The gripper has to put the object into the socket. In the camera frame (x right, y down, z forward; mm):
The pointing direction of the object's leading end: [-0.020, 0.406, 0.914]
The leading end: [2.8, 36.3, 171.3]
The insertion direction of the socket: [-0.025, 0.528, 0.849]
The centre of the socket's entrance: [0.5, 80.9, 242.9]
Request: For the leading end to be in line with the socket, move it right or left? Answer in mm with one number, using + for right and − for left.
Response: 0

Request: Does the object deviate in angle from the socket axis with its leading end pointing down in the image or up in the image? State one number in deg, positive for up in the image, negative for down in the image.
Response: +8

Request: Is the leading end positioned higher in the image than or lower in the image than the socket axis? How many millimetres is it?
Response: 0 mm

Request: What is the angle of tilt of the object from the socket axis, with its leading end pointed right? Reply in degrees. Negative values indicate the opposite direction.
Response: 0
